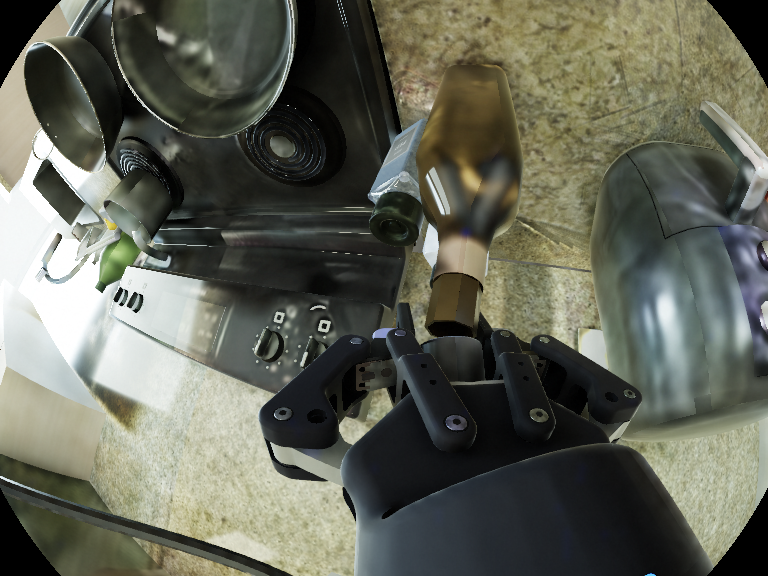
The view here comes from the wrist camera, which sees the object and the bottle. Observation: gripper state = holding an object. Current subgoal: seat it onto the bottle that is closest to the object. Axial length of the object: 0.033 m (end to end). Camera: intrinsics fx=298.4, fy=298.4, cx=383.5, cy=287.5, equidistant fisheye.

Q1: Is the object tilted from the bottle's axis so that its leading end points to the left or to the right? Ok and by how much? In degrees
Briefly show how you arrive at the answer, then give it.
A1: Leading end at (448, 347)
10 mm back along its center line: (450, 367)
If it were straight, that would be at (445, 367)
The difference has a component of 5.1 px to the right
At about 2.18 px/mm, that's 5.1 / 2.18 = 2.3 mm
Its rear end leans asin(2.3 / 10) = 13° that way, so its leading end points to the left
Answer: left, 13 deg

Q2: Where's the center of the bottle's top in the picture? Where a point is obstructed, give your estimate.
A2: (450, 331)

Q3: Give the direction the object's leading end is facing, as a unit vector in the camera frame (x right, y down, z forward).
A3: [0.02, -0.86, 0.52]

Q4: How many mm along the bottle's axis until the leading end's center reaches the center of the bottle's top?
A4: 7.8 mm

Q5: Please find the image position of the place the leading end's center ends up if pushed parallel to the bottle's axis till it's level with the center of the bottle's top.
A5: (451, 331)

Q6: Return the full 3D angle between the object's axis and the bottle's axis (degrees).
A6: 14 deg
